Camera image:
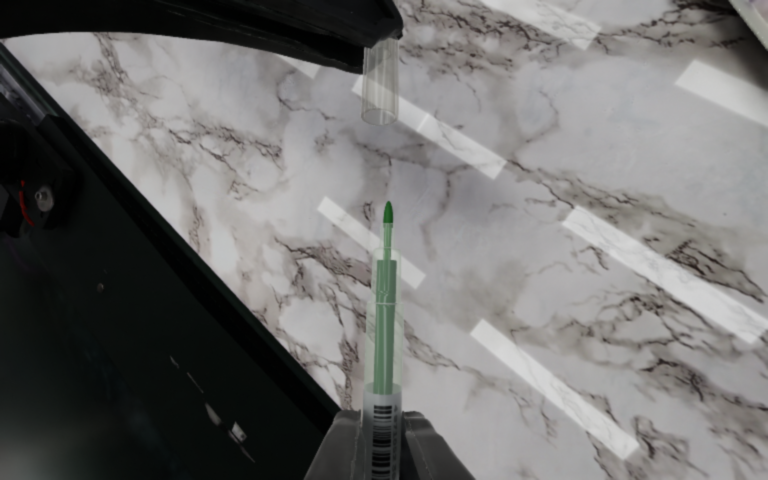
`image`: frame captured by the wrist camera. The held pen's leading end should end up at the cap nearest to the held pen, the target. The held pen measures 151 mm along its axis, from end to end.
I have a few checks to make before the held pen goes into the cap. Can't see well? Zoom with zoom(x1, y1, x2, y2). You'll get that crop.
zoom(220, 50, 470, 300)
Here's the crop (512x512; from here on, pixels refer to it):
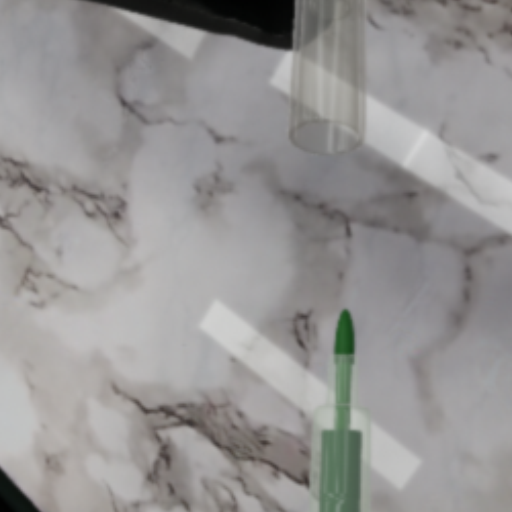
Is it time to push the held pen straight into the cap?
No. Shift the held pen 3.1 mm to the left. Then slide it straight in.
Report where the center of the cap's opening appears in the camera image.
(326, 138)
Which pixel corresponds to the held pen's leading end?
(345, 308)
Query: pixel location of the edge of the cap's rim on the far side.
(326, 152)
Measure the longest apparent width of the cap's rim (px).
63
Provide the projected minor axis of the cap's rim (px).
30
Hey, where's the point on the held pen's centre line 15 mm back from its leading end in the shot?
(342, 423)
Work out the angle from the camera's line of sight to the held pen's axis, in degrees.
77.7
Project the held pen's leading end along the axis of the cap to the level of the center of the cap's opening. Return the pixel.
(349, 139)
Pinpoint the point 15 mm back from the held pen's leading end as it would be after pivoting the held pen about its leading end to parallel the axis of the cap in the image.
(343, 423)
